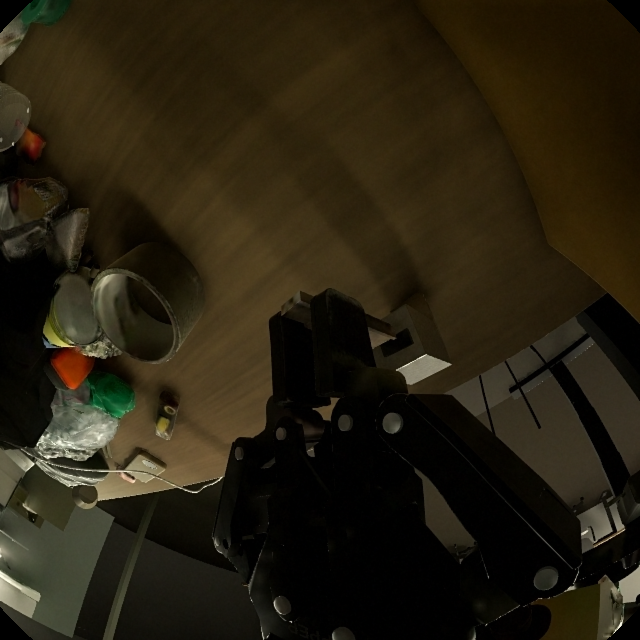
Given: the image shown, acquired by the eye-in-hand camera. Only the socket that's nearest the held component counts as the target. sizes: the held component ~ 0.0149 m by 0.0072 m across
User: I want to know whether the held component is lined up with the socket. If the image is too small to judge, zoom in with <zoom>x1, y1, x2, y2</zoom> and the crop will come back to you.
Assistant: <zoom>260, 260, 430, 430</zoom>
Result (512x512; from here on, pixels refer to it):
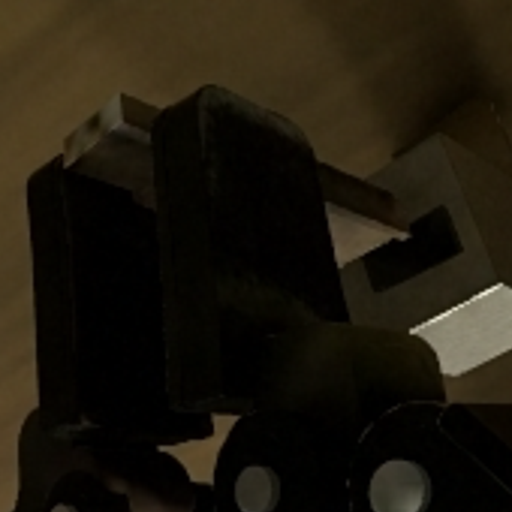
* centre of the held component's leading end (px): [369, 235]
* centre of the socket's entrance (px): [410, 251]
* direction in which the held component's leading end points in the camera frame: [0.75, 0.27, 0.60]
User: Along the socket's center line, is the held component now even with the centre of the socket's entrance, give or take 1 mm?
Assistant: no
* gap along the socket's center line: 13 mm
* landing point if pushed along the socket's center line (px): [410, 251]
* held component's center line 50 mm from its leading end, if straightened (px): [141, 149]
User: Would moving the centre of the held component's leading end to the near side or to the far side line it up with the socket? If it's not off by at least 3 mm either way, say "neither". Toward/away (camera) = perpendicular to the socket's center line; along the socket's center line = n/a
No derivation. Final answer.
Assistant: neither
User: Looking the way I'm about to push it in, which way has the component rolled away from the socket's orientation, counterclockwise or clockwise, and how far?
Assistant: Clockwise, 4°.
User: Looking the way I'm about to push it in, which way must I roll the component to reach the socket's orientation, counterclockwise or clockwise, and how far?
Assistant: Counterclockwise, 4°.
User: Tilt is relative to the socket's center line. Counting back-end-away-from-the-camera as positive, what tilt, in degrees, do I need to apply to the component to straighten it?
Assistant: -7 degrees
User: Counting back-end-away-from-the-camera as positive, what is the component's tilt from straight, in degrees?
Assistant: 7 degrees
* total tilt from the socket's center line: 7°
